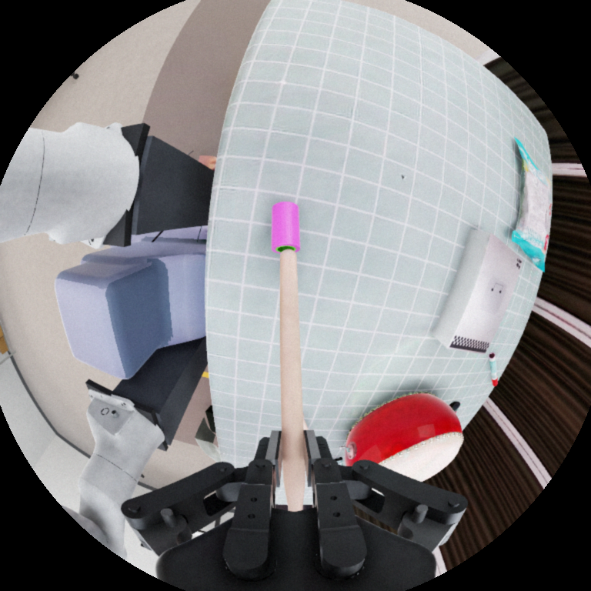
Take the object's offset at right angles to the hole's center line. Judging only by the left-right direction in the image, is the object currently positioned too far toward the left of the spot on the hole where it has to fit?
No
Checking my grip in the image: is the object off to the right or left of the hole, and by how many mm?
Right, 2 mm
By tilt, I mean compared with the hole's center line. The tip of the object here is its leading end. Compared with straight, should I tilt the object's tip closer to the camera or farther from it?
Closer to the camera.
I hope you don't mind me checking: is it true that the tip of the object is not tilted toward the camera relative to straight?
Yes
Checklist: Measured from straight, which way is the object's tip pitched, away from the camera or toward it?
The tip is pitched 20.5° away from the camera.
